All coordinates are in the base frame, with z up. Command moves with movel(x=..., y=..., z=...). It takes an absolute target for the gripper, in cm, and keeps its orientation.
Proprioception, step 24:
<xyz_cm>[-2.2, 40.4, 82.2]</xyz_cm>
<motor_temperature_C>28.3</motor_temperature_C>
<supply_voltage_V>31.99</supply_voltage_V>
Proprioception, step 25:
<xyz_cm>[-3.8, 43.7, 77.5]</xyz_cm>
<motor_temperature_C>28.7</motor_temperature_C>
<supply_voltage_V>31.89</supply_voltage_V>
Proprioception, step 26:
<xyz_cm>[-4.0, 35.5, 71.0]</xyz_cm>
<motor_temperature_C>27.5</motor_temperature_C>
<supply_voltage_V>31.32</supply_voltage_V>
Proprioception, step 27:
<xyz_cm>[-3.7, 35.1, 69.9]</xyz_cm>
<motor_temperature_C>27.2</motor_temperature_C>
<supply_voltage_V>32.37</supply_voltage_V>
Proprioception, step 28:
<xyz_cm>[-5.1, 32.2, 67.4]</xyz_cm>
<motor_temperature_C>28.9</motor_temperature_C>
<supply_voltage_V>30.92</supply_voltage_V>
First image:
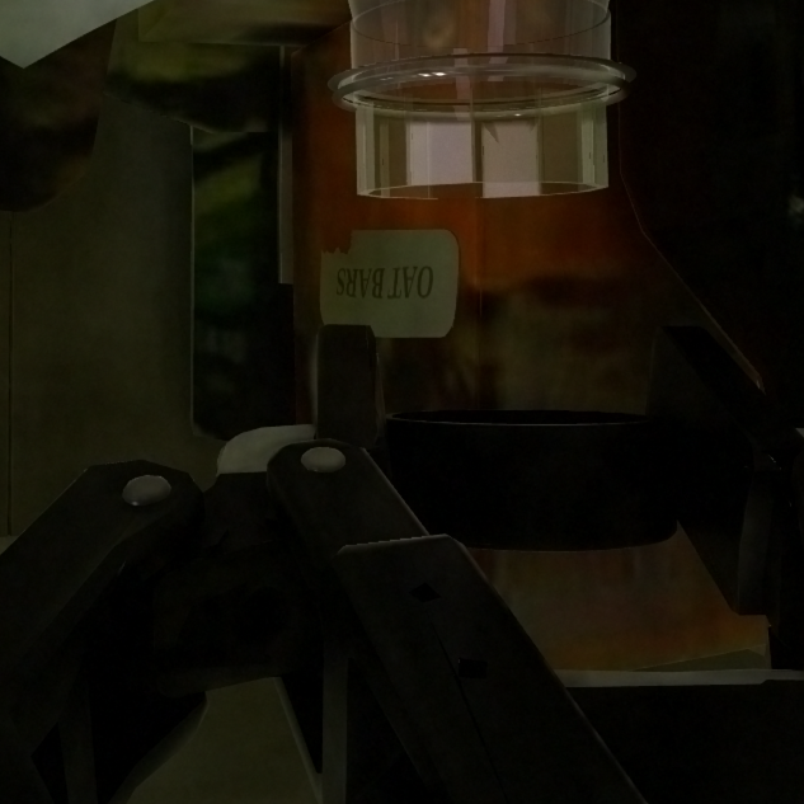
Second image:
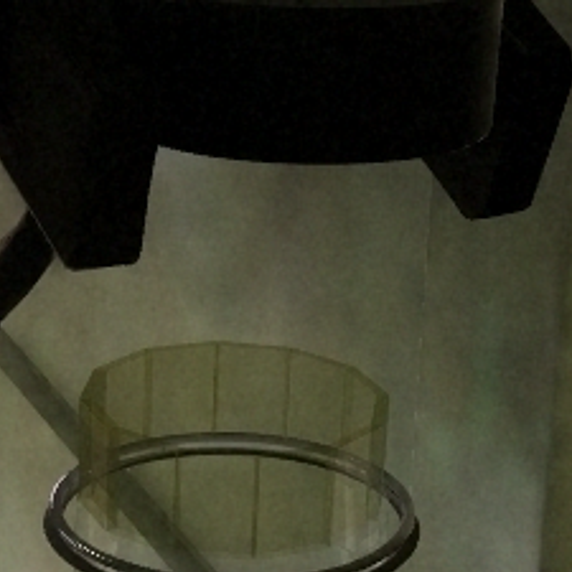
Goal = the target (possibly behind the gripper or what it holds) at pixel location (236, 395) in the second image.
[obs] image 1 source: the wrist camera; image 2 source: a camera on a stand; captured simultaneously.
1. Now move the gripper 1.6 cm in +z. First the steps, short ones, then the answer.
Now at [-5.1, 32.2, 67.4]
Move by [0.0, 0.0, 1.6]
x: -5.1 + 0.0 = -5.1
y: 32.2 + 0.0 = 32.2
z: 67.4 + 1.6 = 69.0
Final answer: movel(x=-5.1, y=32.2, z=69.0)

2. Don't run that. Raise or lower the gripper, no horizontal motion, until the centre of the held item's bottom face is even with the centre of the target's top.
movel(x=-5.1, y=32.2, z=64.4)
